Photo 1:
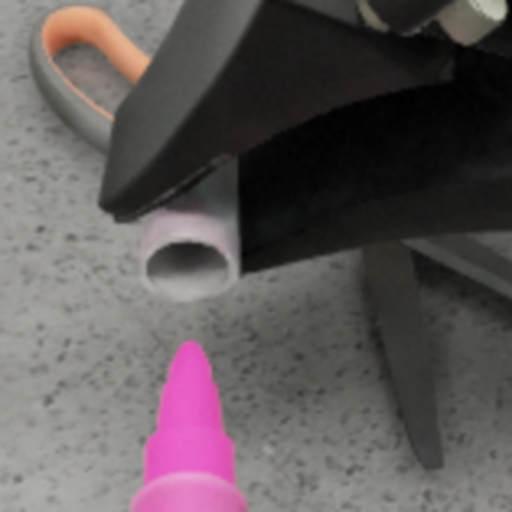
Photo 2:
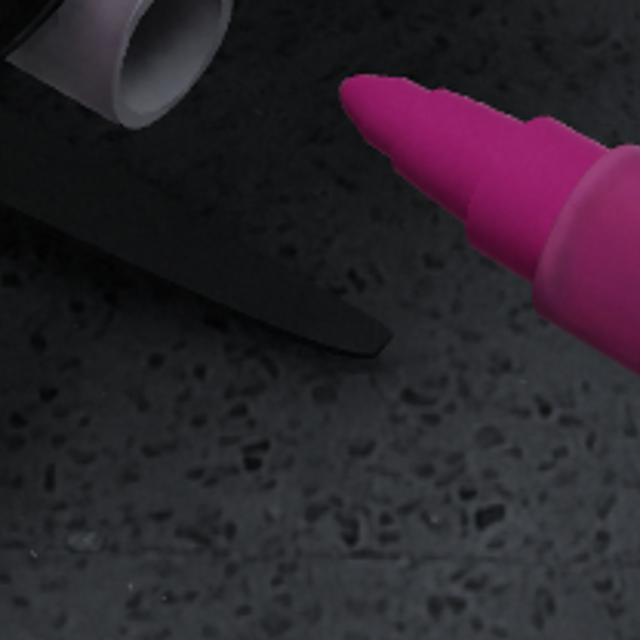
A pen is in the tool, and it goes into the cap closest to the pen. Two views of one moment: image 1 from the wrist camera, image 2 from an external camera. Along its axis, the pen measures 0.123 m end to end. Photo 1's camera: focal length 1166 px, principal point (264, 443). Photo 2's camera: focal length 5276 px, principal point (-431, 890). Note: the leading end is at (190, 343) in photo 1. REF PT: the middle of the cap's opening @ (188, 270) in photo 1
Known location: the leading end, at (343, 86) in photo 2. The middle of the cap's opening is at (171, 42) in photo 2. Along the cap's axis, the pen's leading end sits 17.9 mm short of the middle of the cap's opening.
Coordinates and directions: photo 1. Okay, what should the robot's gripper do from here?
Move the pen 5 mm to the far side. Then slide it straight in.
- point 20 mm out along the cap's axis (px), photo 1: (187, 378)
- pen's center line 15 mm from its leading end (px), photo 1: (189, 435)
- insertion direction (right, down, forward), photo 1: [-0.03, -0.84, 0.55]
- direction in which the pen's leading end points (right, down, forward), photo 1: [-0.03, -0.84, 0.54]
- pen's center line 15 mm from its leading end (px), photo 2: (491, 171)
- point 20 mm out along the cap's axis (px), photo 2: (359, 149)
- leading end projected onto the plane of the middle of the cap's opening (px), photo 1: (190, 246)
